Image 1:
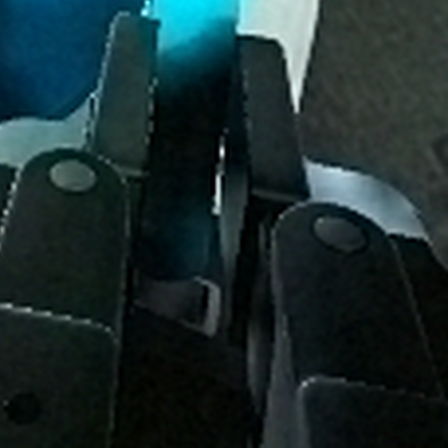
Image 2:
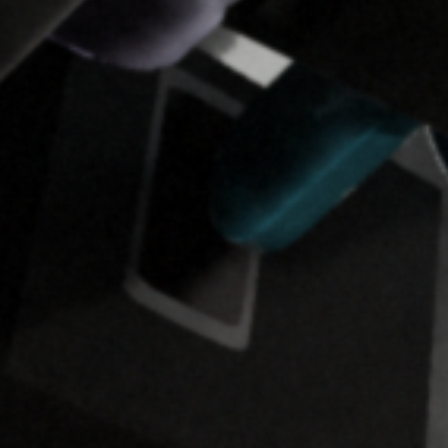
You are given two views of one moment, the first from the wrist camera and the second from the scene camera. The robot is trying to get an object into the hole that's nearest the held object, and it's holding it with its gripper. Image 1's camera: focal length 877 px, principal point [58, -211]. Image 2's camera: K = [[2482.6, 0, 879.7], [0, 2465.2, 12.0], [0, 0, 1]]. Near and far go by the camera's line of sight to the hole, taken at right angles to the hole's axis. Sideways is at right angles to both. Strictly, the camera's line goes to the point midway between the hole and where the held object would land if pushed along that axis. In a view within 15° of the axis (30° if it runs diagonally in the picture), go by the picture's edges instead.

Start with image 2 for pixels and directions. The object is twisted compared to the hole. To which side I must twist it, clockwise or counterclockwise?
Clockwise

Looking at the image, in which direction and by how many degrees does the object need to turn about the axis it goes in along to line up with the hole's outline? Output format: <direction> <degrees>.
clockwise 5

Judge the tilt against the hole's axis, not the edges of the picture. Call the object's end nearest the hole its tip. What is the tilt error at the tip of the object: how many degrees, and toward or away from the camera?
8° toward the camera

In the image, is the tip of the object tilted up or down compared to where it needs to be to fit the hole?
down

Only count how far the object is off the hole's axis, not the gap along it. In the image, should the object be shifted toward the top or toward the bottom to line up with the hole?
Toward the top

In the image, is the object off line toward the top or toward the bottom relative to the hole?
Toward the bottom

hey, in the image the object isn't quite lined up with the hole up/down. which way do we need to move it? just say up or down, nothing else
up

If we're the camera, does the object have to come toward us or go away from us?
away from us

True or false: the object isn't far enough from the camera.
True
